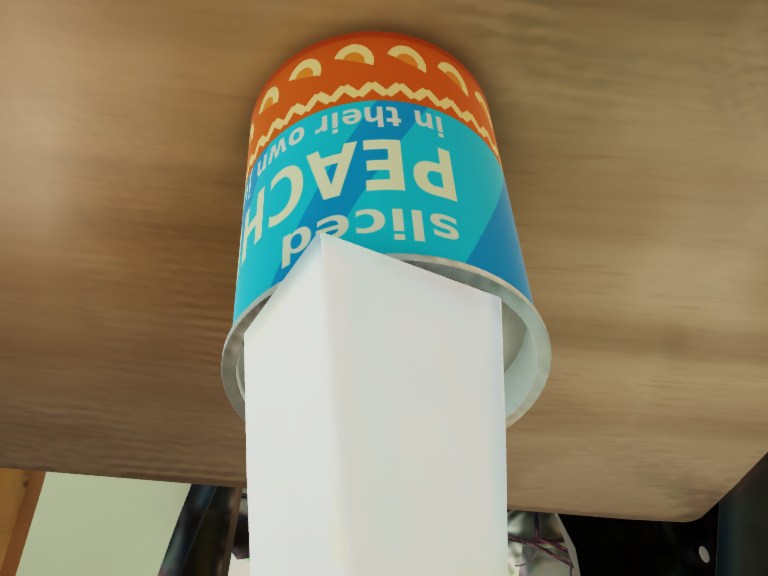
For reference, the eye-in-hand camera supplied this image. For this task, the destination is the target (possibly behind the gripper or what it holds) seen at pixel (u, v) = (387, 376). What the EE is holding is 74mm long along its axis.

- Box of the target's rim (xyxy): [235, 272, 537, 457]
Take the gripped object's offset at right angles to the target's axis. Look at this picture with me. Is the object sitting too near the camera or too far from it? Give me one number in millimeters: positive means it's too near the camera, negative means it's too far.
+22.3 mm
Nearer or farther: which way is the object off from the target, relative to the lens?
Nearer
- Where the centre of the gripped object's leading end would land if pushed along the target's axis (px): (367, 303)
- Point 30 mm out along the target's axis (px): (395, 509)
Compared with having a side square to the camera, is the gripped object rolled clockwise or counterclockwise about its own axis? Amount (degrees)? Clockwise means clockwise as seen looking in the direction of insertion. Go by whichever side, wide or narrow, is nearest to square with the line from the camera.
Clockwise, 32°
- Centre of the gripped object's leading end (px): (367, 314)
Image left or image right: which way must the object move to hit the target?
Image right
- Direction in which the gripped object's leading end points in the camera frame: [-0.04, -0.78, 0.62]
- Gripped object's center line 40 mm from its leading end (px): (375, 521)
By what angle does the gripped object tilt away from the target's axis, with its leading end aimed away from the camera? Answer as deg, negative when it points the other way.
-5
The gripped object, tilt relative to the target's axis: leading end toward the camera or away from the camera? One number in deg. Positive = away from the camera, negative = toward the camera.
-5
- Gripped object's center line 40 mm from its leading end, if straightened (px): (376, 511)
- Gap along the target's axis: 2.5 mm
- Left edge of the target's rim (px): (237, 384)
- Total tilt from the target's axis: 5°
